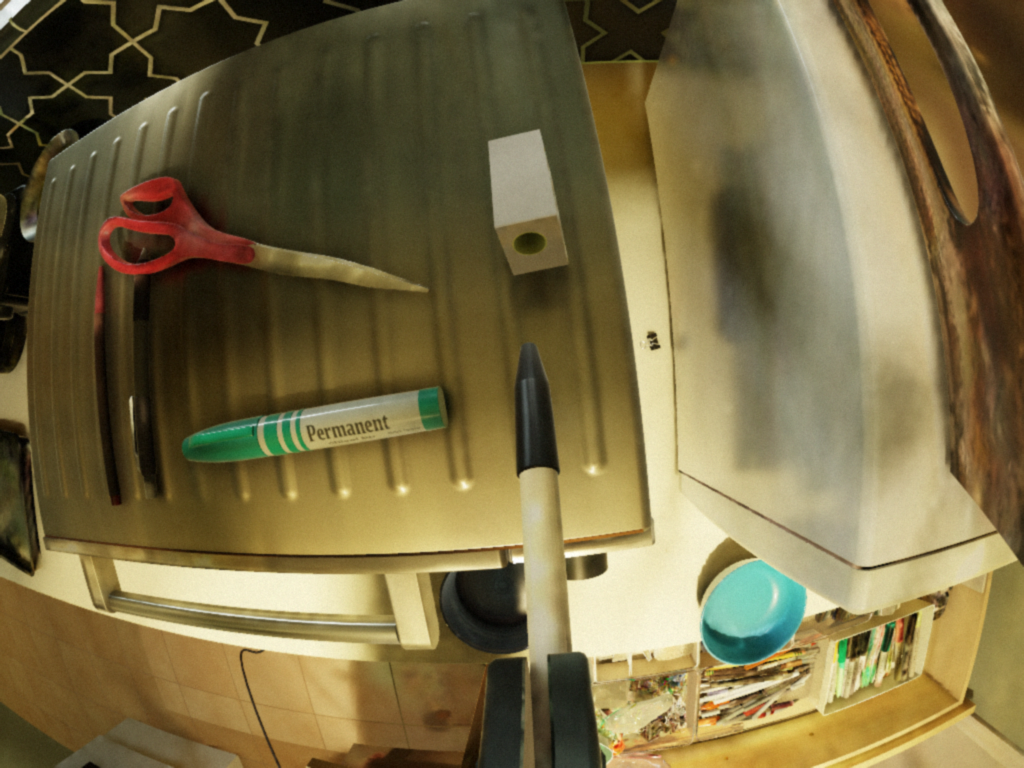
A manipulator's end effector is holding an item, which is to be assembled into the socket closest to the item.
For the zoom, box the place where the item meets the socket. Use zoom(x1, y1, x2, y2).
zoom(340, 130, 740, 530)
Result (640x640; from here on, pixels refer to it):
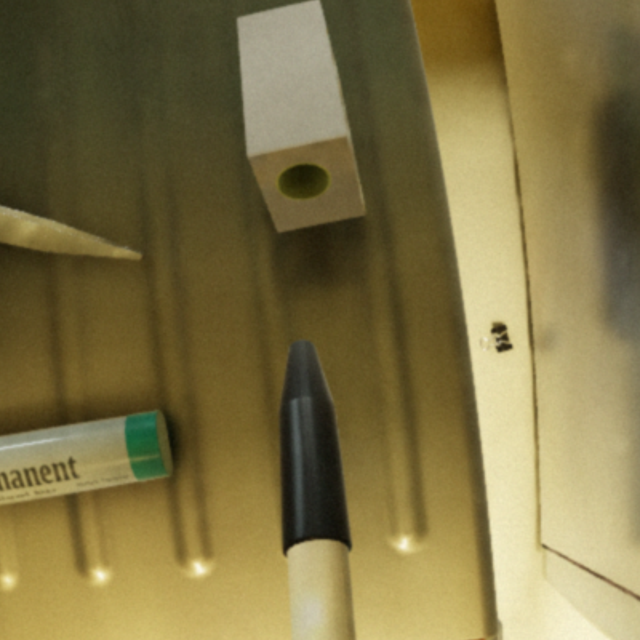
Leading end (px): [301, 346]
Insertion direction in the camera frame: [-0.07, -0.89, 0.45]
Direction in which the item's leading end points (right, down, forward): [-0.04, -0.83, 0.55]
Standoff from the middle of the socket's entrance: 39 mm
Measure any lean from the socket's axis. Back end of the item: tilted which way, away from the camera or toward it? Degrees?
Toward the camera, 7°
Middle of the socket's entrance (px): [303, 181]
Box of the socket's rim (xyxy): [277, 164, 329, 198]
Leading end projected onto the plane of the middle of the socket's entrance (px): [282, 165]
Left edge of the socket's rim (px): [277, 184]
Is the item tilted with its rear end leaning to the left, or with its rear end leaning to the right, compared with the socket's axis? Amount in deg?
1° left
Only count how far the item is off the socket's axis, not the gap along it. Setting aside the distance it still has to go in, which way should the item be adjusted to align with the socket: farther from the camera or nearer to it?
Farther
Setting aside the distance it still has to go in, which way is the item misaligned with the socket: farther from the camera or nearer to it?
Nearer
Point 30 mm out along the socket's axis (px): [320, 315]
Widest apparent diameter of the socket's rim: 52 px
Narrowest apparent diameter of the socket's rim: 35 px
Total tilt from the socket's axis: 7°
